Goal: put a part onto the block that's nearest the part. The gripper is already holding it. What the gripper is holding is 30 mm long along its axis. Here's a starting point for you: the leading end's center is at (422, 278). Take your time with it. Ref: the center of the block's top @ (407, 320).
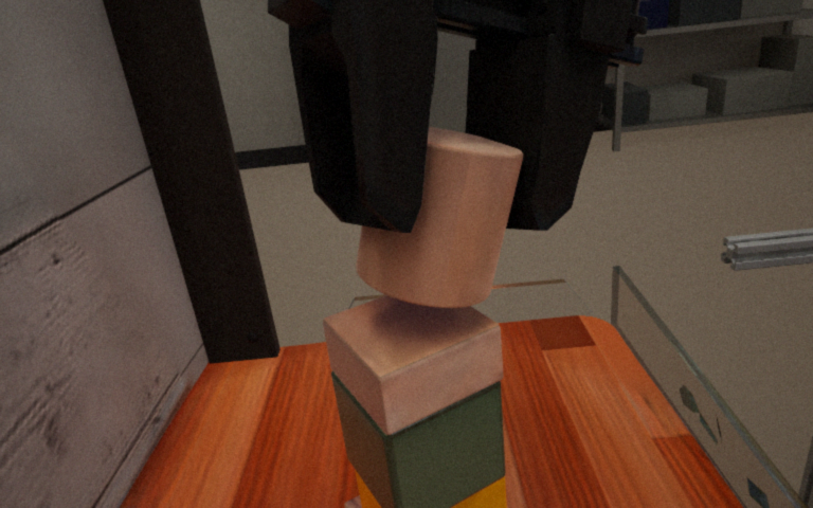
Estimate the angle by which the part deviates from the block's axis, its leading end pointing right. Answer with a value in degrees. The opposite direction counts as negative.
-15.9

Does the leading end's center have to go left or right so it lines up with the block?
left

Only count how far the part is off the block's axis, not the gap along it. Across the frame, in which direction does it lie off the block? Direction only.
right

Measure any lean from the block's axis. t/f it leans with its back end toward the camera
false

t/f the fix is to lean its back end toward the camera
true
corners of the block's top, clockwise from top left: (319, 316), (428, 277), (503, 324), (378, 377)
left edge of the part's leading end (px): (355, 268)
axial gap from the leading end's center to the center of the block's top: 10 mm
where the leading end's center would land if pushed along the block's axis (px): (427, 319)
